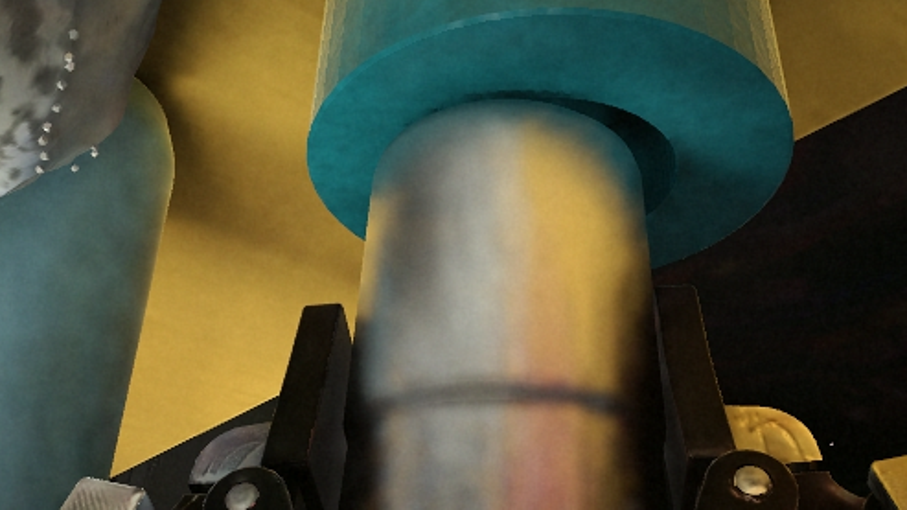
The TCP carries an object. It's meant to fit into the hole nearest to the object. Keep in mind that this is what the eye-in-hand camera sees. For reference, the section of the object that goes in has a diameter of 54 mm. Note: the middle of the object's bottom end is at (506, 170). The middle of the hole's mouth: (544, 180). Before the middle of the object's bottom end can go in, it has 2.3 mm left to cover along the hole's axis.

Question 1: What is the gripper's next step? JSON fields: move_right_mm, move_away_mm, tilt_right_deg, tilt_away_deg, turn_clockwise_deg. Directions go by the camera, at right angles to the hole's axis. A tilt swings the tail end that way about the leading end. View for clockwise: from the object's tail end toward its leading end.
{"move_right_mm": 7.8, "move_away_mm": 7.3, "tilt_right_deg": 1, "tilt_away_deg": 1, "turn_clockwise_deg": 0}
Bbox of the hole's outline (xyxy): [414, 98, 677, 243]
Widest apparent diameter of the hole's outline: 264 px
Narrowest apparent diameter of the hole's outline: 146 px
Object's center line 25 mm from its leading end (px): (505, 280)
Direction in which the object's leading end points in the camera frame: [0.04, -0.87, 0.50]
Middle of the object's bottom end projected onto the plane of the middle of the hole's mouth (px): (506, 161)
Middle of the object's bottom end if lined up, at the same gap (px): (544, 189)
